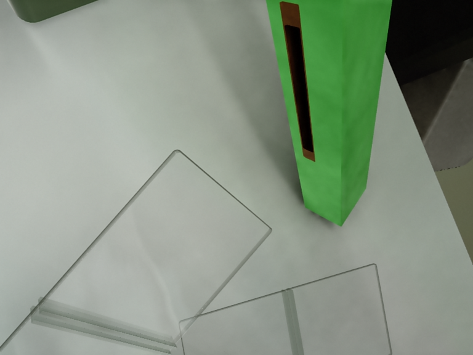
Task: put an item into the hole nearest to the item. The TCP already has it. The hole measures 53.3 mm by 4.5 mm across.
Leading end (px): [232, 195]
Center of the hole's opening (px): [301, 101]
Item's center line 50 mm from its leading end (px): [123, 320]
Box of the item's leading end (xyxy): [176, 146, 274, 230]
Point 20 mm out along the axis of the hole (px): [264, 147]
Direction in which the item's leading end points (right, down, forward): [0.66, -0.75, 0.03]
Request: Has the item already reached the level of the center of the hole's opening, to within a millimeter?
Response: No
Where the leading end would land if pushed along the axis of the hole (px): [296, 114]
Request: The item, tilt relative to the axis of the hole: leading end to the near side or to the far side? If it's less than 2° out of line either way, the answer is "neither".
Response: Near side
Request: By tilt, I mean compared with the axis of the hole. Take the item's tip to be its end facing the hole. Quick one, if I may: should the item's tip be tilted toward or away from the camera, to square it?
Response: Away
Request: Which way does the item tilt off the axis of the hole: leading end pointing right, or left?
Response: Right
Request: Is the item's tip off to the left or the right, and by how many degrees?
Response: The right, 2.9°
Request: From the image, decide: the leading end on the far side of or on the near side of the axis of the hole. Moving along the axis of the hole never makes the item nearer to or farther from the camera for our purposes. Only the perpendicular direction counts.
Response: Far side
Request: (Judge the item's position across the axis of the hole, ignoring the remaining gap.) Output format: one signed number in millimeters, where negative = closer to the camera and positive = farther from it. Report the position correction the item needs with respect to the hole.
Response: -8
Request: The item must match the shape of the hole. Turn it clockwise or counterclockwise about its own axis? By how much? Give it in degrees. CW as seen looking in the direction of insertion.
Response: Clockwise, 17.8°
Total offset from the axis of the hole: 8 mm
